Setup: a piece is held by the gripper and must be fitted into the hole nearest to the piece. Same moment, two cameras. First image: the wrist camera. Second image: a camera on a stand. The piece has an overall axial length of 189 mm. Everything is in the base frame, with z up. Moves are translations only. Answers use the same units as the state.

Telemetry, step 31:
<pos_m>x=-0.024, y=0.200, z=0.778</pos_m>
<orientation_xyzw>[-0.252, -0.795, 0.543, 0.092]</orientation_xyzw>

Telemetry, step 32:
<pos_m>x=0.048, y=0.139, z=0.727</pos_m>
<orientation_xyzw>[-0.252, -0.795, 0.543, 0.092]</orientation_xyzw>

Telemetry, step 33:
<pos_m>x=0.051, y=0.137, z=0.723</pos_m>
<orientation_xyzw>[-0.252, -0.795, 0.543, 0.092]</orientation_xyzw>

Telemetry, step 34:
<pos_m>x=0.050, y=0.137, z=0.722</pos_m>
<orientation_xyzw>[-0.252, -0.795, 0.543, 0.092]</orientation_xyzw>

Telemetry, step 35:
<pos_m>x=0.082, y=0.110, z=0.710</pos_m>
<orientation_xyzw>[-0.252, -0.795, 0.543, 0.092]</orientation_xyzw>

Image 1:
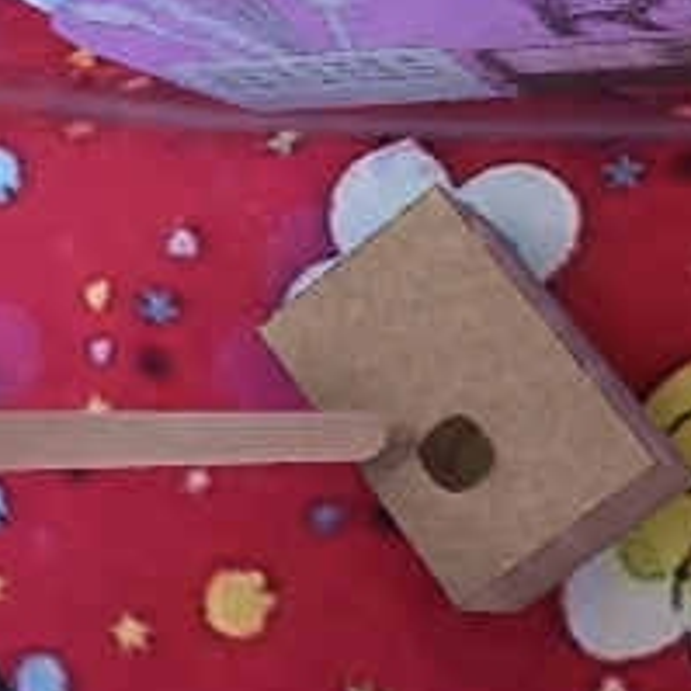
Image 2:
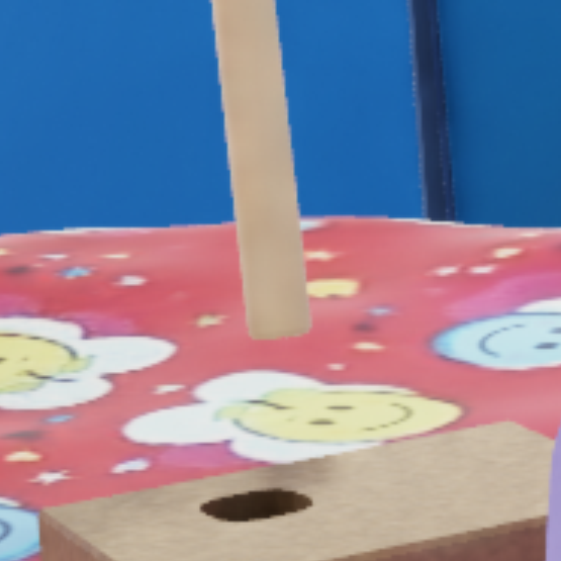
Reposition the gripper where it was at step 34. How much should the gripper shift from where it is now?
x=-0.032, y=0.027, z=0.012
